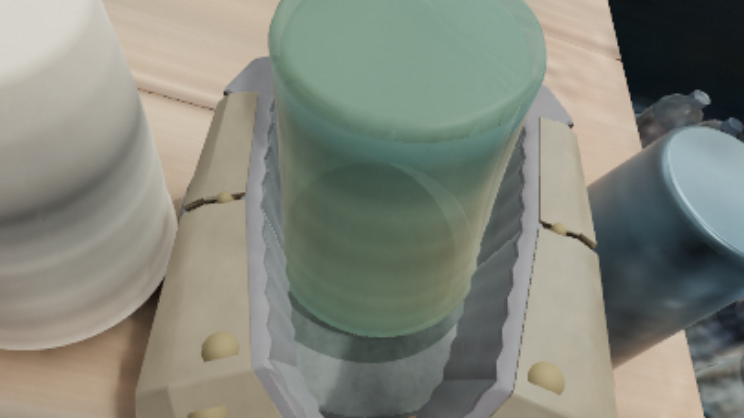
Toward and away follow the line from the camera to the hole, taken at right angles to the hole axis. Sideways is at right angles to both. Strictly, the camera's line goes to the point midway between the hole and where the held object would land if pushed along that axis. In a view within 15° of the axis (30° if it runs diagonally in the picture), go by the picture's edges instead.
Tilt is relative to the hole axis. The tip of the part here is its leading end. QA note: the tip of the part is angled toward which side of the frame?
Right
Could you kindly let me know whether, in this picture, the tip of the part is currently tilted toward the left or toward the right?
The tip is tilted toward the right.
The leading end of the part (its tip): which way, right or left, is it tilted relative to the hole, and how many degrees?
Right, 13°
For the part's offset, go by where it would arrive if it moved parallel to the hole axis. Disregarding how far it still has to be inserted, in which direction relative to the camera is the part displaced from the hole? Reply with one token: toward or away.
toward
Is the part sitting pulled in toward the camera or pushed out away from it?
Pulled in toward the camera, 2.9 mm.
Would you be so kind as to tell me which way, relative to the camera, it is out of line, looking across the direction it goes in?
Toward the camera
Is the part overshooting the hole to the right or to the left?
right
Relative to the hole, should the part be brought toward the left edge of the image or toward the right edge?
It should be brought toward the left edge.
